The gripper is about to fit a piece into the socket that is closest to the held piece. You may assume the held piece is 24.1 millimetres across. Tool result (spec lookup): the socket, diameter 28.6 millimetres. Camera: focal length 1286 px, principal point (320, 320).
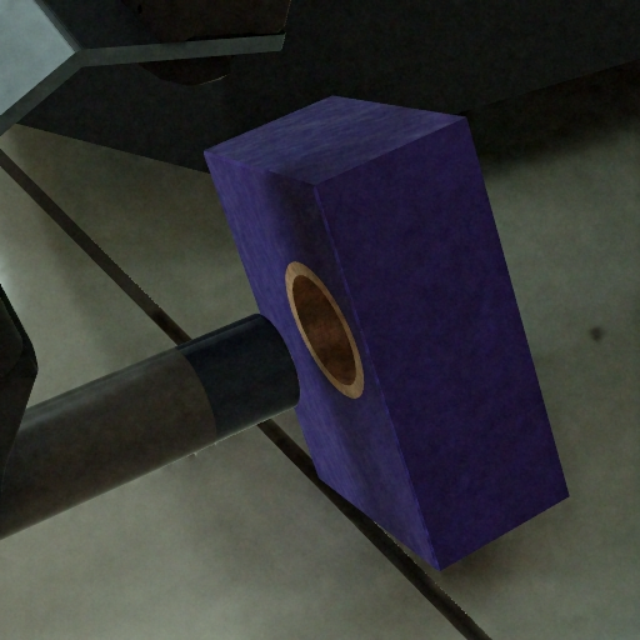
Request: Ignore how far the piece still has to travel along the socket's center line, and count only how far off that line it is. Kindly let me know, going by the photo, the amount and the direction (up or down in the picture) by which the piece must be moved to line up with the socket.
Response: Up, 1.2 mm

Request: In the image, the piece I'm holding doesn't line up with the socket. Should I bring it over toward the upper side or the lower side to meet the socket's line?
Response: upper

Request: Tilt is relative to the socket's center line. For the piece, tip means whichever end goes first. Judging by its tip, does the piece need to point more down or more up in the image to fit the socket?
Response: up

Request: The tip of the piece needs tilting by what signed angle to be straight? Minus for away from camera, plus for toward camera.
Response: +4°

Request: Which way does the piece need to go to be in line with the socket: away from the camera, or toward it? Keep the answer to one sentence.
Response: It needs to go toward the camera.

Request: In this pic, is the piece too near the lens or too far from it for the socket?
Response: Too far

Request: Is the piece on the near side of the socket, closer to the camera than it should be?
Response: No
